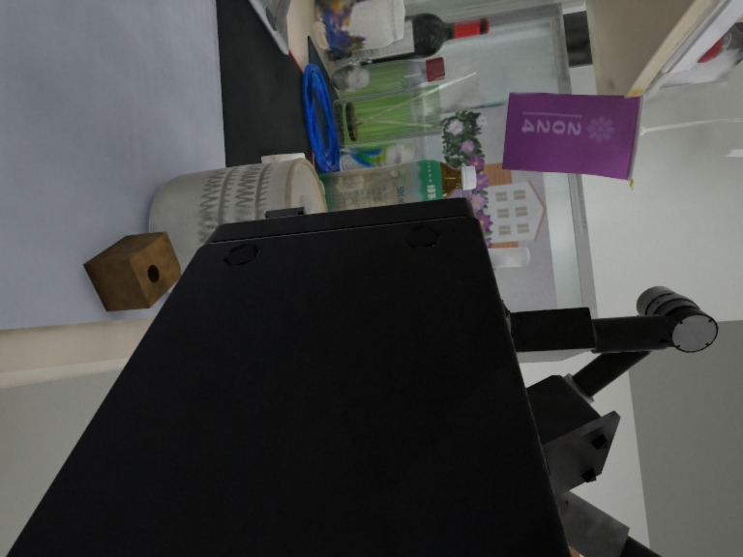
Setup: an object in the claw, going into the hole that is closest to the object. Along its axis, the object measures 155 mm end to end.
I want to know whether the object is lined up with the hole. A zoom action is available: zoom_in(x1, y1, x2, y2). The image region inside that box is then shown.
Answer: zoom_in(130, 220, 230, 320)
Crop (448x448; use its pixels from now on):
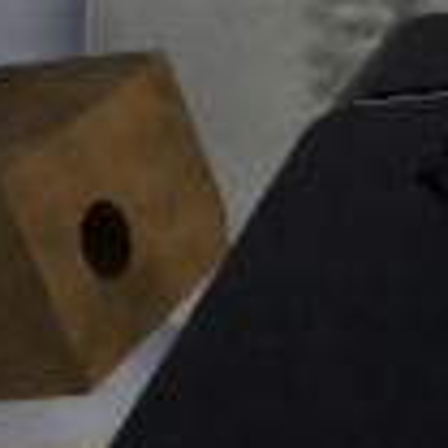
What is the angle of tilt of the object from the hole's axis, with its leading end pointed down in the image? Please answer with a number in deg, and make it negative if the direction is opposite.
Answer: -3
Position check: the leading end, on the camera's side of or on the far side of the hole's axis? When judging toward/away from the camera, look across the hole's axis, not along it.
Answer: Far side
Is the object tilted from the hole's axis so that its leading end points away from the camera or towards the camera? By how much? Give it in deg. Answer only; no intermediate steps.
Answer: 3° away
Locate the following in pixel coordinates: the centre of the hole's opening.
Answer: (106, 239)
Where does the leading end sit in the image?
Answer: (244, 228)
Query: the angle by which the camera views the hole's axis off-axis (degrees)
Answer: 55
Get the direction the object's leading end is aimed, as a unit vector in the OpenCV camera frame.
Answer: [-0.98, 0.03, 0.20]
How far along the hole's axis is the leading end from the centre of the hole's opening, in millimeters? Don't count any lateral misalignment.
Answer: 14.2 mm
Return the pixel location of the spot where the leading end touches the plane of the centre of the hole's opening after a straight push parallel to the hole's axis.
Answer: (123, 239)
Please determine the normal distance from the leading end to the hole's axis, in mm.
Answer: 2.7
